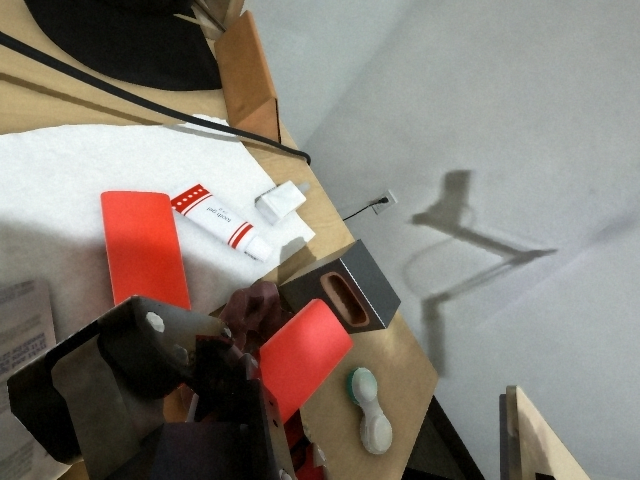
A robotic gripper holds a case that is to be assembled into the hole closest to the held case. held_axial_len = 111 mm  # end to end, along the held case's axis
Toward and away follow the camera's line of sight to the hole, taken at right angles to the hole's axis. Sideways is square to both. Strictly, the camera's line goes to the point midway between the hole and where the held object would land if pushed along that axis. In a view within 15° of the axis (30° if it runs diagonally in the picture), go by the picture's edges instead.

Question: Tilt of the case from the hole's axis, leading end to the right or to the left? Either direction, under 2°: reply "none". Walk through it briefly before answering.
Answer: Leading end at [332, 321]
50 mm back along its center line: [277, 379]
If it were straight, that would be at [285, 380]
The difference has a component of 7.3 px to the left
At about 1.8 px/mm, that's 7.3 / 1.8 = 4.1 mm
Its tail end leans asin(4.1 / 50) = 5° that way, so its leading end points to the right
Final answer: right

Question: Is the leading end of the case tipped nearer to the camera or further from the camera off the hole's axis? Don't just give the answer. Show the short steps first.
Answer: If it were straight, the case would be seen about 54° from end-on
It's seen about 70° from end-on
Its tail end leans 70 - 54 = 16° further from the camera, so its leading end points nearer to the camera
Final answer: nearer
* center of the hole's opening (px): [344, 300]
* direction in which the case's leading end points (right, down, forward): [0.69, -0.52, 0.51]
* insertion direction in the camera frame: [0.56, -0.41, 0.72]
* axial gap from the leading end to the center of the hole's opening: 19.9 mm
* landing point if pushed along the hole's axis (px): [346, 305]
